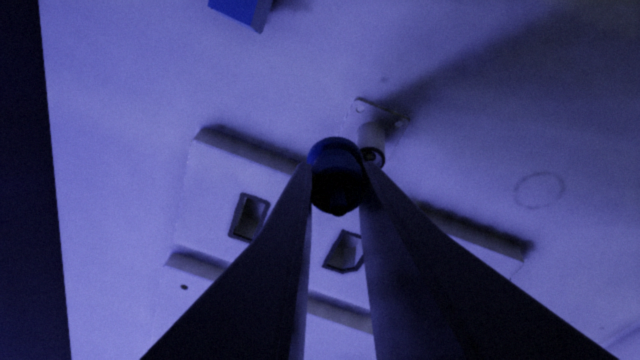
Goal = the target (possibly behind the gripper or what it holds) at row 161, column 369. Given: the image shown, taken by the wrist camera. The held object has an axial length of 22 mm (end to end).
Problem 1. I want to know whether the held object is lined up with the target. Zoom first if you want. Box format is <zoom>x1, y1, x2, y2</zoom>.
<zoom>250, 70, 410, 230</zoom>
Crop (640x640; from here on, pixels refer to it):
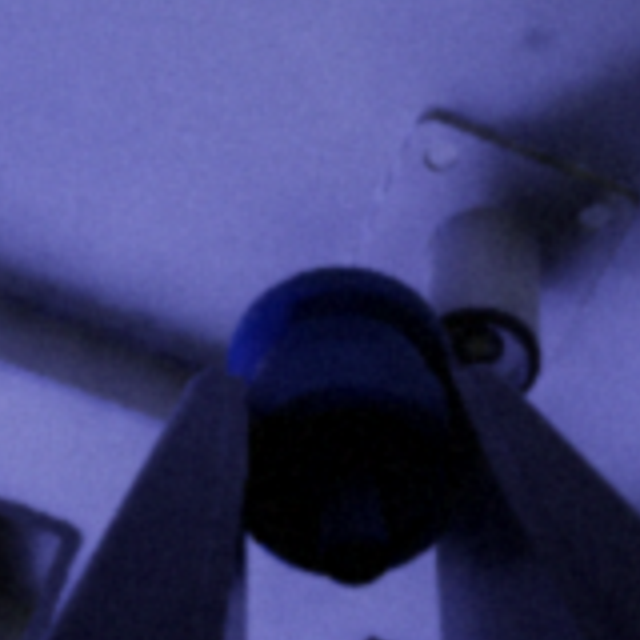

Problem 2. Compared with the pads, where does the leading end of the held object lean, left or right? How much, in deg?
1° left

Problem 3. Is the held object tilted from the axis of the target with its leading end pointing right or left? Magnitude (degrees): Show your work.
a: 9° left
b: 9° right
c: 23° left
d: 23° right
Leading end at [338, 362]
20 mm back along its center line: [359, 545]
If it were straight, that would be at [301, 558]
The difference has a component of 56.4 px right
At about 18.22 px/mm, that's 56.4 / 18.22 = 3.1 mm
Its back end leans asin(3.1 / 20) = 9° that way, so its leading end points left
=> a

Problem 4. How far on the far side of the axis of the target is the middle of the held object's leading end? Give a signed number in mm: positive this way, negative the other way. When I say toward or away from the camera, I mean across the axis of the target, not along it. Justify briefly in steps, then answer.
Leading end at [338, 362], target at [477, 364]
Gap along the axis ≈ 3.4 mm
Pushed straight on, it lands at [343, 335]
Its miss has a component of 14.3 px to the near side
Scale that way ≈ 12.55 px/mm
Offset = 14.3 / 12.55 = 1.1 mm
=> -1.1

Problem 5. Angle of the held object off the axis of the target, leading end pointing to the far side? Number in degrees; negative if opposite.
3

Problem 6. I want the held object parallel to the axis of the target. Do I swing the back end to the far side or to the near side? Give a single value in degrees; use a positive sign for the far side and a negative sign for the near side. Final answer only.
3

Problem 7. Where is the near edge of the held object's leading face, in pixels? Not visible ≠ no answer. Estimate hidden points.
[346, 261]

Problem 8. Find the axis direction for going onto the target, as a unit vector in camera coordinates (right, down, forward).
[0.13, -0.58, 0.80]

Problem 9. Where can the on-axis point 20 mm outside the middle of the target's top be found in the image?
[468, 554]

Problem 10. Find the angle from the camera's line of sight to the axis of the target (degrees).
33

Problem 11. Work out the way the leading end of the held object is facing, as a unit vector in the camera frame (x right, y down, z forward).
[-0.03, -0.54, 0.84]
